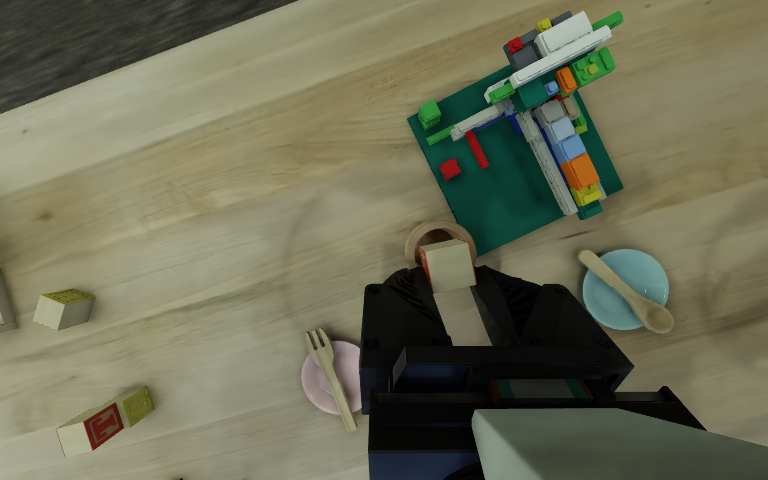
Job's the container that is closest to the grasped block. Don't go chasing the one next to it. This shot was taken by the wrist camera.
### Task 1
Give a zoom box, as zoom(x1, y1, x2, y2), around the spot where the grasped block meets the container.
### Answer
zoom(390, 200, 500, 310)
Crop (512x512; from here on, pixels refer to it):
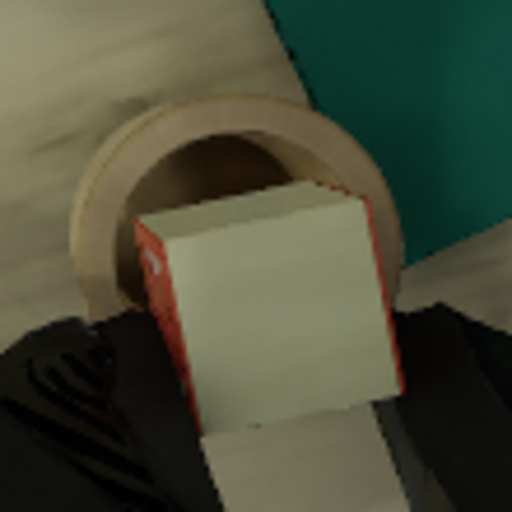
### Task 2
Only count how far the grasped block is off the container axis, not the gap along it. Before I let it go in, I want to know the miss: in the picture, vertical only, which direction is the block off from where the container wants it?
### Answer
Down
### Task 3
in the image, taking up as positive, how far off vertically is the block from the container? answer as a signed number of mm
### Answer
-2.7 mm
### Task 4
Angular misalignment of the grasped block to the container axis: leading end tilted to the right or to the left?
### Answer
left
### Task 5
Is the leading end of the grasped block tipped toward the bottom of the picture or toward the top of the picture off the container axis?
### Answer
up
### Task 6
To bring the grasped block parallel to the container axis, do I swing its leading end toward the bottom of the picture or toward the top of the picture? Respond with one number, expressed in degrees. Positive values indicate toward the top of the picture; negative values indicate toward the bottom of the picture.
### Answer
-3
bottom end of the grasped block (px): (240, 284)
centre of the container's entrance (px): (239, 255)
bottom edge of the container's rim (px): (237, 378)
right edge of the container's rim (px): (365, 256)
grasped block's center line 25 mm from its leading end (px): (276, 313)
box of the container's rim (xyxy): [114, 131, 365, 378]
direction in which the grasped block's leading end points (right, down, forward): [0.00, -0.09, 1.00]
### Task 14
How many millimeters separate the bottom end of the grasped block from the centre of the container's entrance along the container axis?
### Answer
Unclear when looking along the axis: roughly 1 to 25 mm. A look from the side would help.
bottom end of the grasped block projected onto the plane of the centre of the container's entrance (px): (223, 270)
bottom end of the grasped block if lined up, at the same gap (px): (257, 267)
